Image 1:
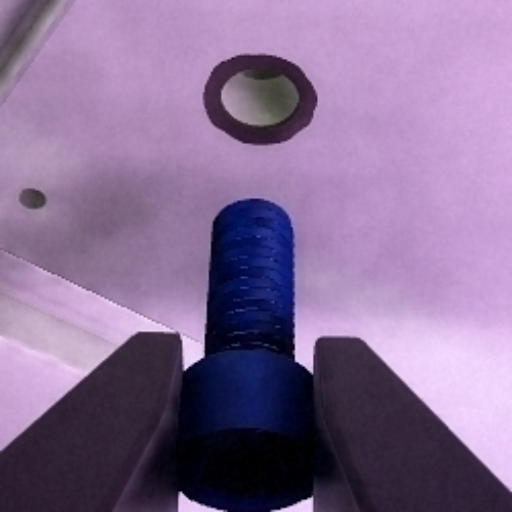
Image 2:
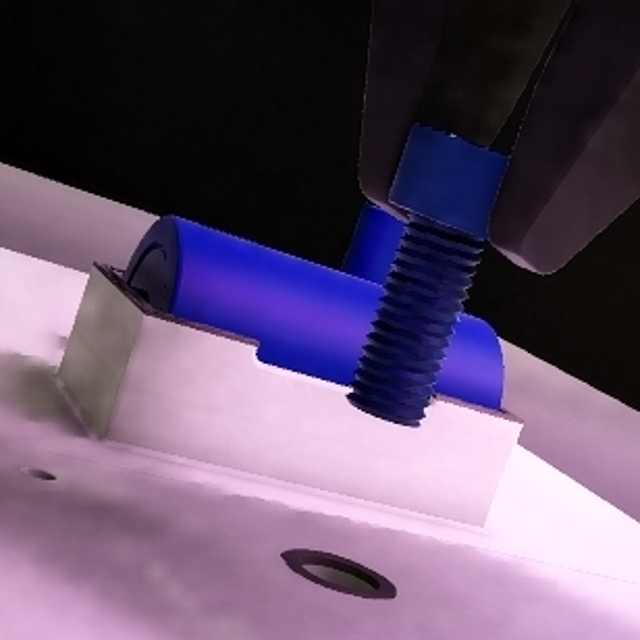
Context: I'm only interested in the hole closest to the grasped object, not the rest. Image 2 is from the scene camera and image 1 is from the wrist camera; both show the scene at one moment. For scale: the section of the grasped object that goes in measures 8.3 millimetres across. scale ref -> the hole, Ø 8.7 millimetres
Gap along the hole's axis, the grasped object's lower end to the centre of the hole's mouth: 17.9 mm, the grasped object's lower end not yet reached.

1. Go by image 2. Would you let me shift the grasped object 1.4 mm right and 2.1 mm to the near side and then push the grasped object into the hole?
Not yet. That move goes the wrong way. Move the grasped object 1.4 mm right and 2.1 mm to the far side. Then slide it straight in.
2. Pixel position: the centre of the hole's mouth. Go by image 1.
[259, 100]
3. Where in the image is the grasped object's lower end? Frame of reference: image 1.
[253, 228]
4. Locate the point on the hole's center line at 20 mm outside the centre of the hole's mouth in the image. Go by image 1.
[254, 224]
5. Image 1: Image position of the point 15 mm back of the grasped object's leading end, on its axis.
[249, 346]
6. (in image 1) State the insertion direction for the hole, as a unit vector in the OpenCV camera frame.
[0.03, -0.63, 0.77]
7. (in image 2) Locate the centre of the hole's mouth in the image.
[340, 573]
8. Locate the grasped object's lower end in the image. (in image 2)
[383, 412]
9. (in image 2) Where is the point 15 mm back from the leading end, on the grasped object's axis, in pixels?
[432, 273]
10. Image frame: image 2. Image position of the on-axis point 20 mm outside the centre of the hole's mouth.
[404, 395]
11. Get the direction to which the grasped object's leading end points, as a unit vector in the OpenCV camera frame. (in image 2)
[-0.35, 0.92, 0.16]
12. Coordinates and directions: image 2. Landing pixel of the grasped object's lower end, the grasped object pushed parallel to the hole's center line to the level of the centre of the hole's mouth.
[325, 574]
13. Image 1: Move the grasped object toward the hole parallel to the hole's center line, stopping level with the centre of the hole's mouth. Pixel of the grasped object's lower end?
[257, 118]
